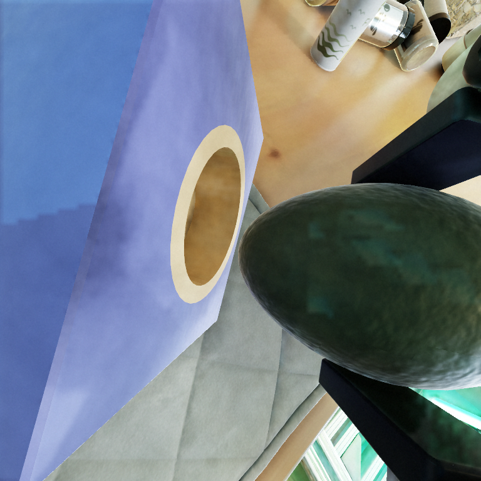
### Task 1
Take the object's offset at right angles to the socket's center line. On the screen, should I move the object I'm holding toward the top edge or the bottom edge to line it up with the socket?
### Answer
top
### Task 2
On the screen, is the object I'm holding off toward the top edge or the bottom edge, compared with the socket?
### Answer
bottom
